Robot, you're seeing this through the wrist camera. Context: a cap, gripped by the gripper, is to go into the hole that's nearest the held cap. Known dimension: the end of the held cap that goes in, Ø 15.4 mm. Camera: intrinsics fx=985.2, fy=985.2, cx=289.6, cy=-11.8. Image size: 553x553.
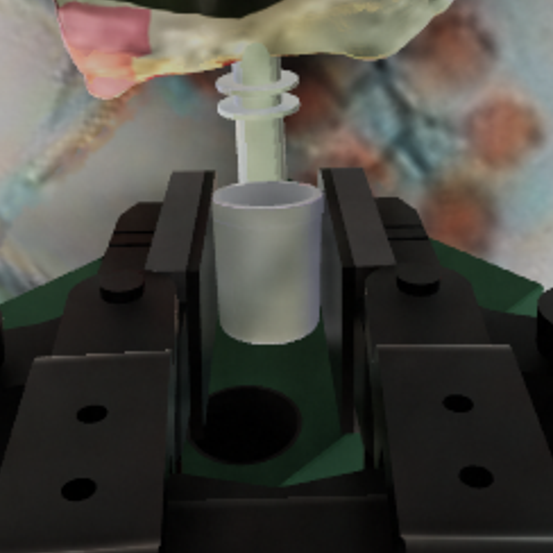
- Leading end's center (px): (269,328)
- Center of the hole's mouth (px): (244,423)
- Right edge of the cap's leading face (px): (319,326)
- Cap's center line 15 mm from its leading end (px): (267,227)
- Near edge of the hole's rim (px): (244,462)
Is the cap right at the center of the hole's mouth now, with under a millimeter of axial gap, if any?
No
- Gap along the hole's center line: 14.7 mm
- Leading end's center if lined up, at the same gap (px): (240,336)
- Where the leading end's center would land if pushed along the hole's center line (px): (272,414)
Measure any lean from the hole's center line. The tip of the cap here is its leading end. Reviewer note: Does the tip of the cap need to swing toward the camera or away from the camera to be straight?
The tip needs to swing 13° away from the camera.
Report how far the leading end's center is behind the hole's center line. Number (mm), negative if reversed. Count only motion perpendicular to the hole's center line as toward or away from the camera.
1.6
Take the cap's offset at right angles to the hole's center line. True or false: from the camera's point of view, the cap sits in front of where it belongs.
False
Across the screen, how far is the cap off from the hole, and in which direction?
4.3 mm to the right
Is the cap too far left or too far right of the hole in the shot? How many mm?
Right, 4.3 mm
